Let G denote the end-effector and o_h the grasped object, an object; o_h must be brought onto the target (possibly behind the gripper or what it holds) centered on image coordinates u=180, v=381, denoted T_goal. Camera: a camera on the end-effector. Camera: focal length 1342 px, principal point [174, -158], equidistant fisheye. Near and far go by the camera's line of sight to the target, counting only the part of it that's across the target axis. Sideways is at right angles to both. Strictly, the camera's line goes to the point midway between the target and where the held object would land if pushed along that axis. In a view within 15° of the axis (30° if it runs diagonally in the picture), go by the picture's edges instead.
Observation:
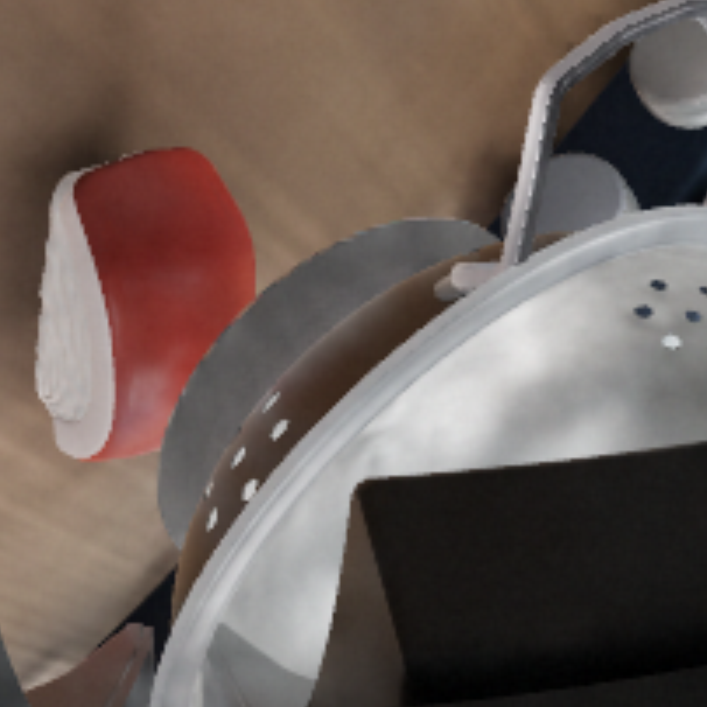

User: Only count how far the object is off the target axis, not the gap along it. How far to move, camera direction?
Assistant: 14.9 mm away from the camera.

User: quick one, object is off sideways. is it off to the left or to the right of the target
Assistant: to the right

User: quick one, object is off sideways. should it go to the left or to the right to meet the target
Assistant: to the left

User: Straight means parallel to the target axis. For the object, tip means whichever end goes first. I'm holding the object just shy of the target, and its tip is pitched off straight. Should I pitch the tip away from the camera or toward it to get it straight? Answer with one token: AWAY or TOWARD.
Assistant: TOWARD
